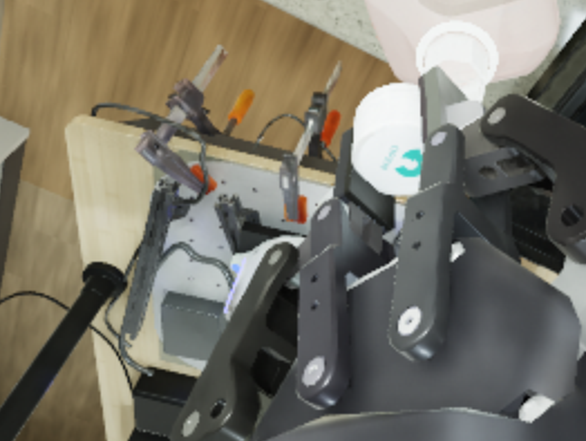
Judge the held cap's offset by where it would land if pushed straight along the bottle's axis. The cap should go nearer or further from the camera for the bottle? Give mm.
Nearer, 3 mm.
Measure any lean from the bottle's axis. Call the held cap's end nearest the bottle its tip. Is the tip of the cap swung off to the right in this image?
No.
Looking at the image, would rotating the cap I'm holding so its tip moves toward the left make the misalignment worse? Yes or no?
Yes
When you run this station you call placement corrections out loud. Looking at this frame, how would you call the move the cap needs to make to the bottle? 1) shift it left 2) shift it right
2
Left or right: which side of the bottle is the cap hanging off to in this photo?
left
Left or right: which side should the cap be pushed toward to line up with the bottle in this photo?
right
